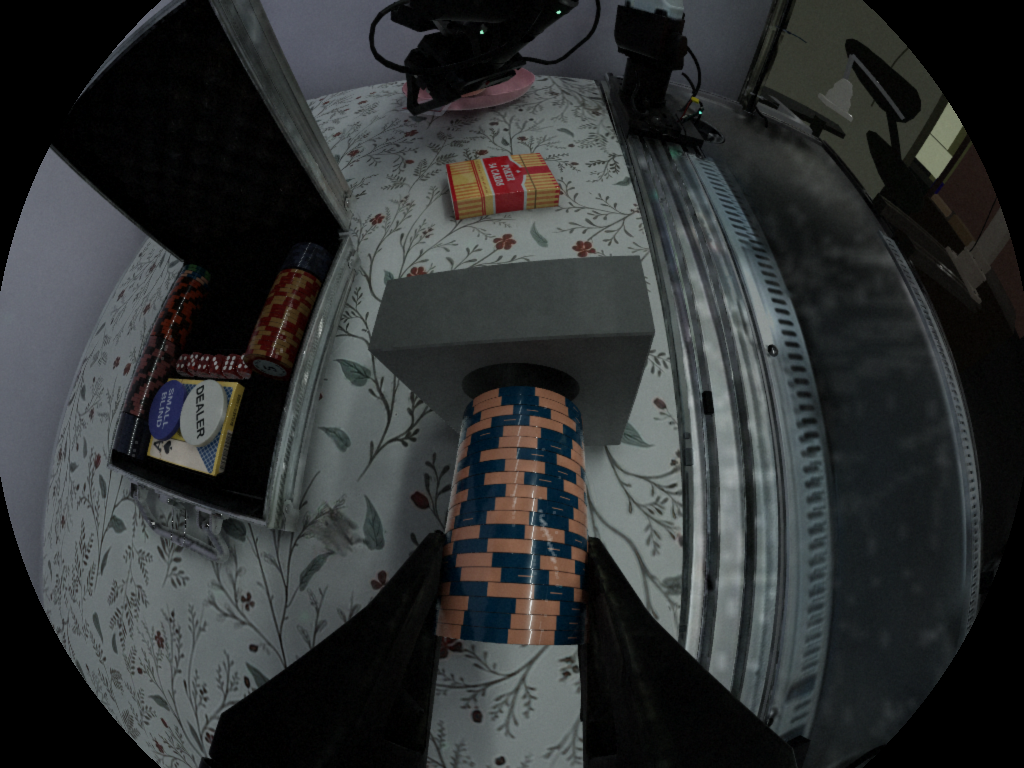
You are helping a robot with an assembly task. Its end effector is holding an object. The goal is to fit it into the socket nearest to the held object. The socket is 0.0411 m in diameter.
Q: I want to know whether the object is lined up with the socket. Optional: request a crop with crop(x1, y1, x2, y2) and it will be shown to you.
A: crop(330, 300, 730, 700)
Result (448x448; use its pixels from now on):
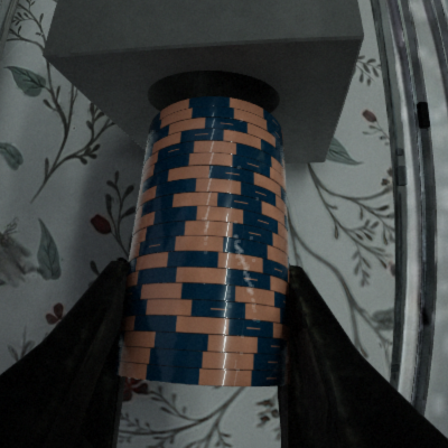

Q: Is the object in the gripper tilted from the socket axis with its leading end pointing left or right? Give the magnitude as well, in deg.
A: 0°

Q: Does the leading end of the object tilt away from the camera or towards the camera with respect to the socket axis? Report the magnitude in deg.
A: 16° away

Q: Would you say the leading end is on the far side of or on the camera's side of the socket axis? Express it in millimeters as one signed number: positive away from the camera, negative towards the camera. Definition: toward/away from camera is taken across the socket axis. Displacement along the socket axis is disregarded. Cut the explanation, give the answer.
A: -0.9

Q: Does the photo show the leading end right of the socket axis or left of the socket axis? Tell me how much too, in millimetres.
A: 1.3 mm right
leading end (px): [215, 138]
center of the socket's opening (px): [213, 101]
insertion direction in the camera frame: [0.05, -0.91, 0.41]
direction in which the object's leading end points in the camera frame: [0.06, -0.76, 0.65]
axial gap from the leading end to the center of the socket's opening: 12.5 mm
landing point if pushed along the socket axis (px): [217, 100]
